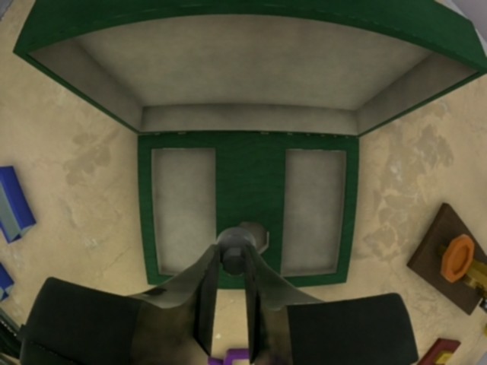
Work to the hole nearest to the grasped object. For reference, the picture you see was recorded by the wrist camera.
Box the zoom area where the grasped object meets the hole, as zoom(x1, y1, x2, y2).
zoom(190, 170, 320, 300)
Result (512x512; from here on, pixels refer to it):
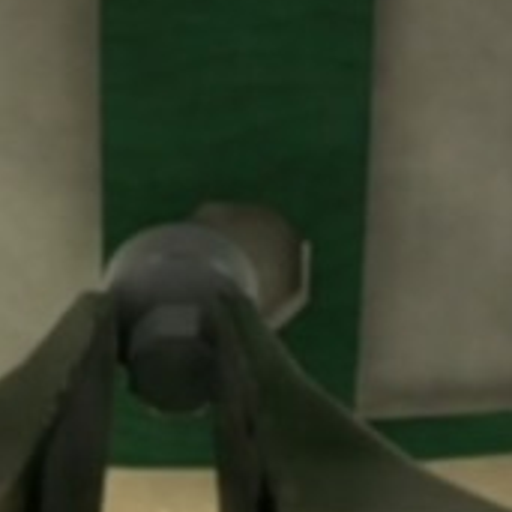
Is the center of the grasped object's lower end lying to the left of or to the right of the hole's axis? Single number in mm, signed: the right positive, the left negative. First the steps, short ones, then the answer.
Leading end at [180, 290], hole at [234, 276]
Gap along the axis ≈ 21.2 mm
Pushed straight in, it lands at [180, 251]
Its miss has a component of 51.4 px to the left
Scale that way ≈ 5.21 px/mm
Offset = 51.4 / 5.21 = 9.9 mm
Answer: -9.9
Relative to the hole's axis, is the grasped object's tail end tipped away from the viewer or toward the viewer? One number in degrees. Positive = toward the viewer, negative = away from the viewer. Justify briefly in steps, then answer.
Leading end at [180, 290]
20 mm back along its center line: [177, 351]
If it were straight, that would be at [179, 337]
The difference has a component of 15.0 px away from the viewer
At about 5.99 px/mm, that's 15.0 / 5.99 = 2.5 mm
Its tail end leans asin(2.5 / 20) = 7° that way, so its leading end points toward the viewer
Answer: -7
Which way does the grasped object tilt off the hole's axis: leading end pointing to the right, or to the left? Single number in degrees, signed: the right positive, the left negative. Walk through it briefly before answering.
Leading end at [180, 290]
20 mm back along its center line: [177, 351]
If it were straight, that would be at [179, 337]
The difference has a component of 2.8 px to the left
At about 6.65 px/mm, that's 2.8 / 6.65 = 0.4 mm
Its tail end leans asin(0.4 / 20) = 1° that way, so its leading end points to the right
Answer: +1
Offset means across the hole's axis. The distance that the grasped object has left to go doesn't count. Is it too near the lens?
Yes
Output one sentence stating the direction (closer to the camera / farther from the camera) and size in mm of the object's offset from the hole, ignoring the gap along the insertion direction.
The object is 5.8 mm closer to the camera.
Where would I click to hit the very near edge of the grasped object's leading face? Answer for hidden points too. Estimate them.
[174, 221]
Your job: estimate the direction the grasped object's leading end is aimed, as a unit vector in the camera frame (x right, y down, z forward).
[-0.01, -0.23, 0.97]
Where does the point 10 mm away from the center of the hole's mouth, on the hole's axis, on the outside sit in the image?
[236, 294]
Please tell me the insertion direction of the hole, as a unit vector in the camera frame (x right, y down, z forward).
[-0.02, -0.11, 0.99]
